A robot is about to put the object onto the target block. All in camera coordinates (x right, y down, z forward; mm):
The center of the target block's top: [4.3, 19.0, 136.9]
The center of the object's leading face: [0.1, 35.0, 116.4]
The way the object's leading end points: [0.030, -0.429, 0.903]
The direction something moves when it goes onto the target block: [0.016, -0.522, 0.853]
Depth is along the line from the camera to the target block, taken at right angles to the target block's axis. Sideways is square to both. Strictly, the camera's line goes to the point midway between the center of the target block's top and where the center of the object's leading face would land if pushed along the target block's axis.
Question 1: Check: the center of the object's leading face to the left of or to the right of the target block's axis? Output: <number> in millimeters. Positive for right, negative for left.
-3.8
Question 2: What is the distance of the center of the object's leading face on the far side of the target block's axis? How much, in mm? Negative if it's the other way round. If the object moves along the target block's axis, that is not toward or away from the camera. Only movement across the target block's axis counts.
2.9
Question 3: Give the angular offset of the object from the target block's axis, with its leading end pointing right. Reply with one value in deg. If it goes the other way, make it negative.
1
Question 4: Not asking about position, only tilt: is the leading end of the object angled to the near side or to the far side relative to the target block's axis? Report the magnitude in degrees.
6° to the far side
